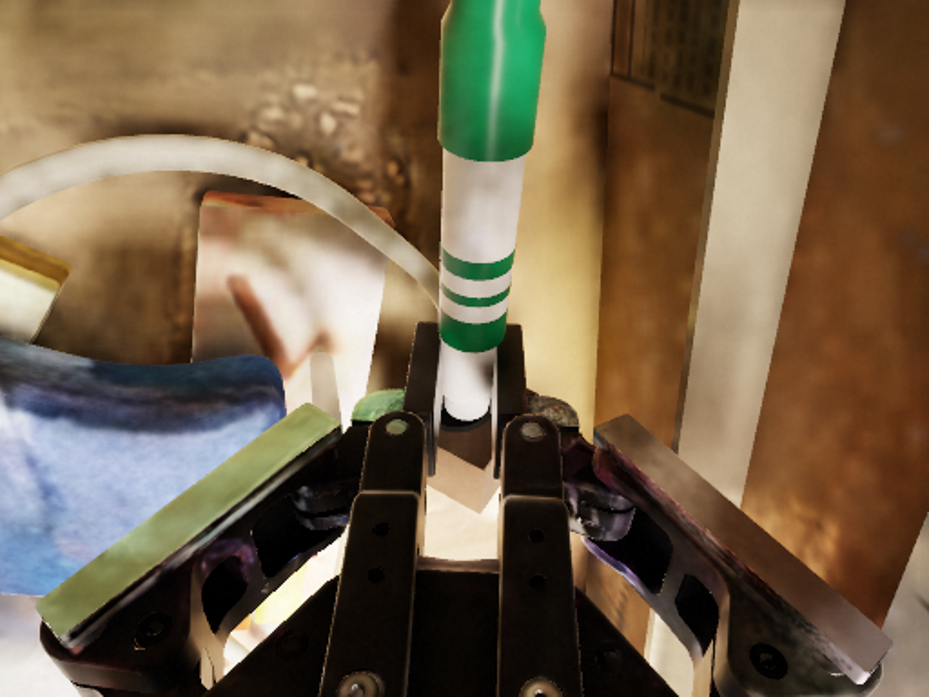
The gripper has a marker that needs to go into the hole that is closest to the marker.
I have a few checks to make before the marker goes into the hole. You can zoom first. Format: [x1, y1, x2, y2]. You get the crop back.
[300, 210, 580, 490]
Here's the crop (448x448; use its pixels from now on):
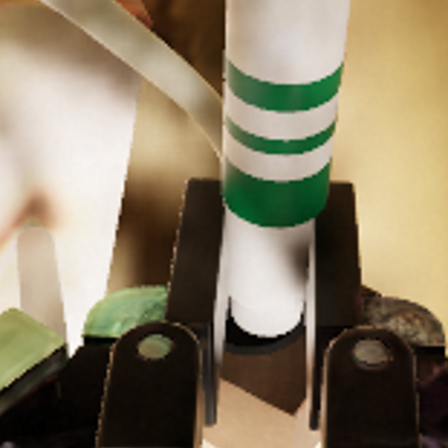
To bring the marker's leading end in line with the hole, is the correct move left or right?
left
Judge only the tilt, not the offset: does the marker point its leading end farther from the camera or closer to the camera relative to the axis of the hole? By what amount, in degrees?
closer, 1°
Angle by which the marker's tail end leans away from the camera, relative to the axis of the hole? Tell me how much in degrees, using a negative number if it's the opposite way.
1
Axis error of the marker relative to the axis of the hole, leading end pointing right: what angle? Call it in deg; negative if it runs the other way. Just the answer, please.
-1
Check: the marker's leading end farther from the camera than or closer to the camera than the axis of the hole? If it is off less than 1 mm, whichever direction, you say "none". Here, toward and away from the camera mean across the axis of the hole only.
closer
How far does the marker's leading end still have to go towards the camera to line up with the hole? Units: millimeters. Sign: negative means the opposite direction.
-1.9
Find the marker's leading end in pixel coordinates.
(266, 308)
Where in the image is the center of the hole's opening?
(250, 306)
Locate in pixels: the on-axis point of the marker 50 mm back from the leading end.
(282, 87)
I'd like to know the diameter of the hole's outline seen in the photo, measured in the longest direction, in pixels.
103 px
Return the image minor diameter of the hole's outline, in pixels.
78 px
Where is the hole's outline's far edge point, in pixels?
(251, 268)
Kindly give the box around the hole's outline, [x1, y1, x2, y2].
[198, 268, 301, 347]
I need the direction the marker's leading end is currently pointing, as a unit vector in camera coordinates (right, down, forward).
[-0.05, 0.72, 0.70]
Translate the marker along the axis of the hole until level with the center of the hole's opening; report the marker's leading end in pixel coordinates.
(265, 315)
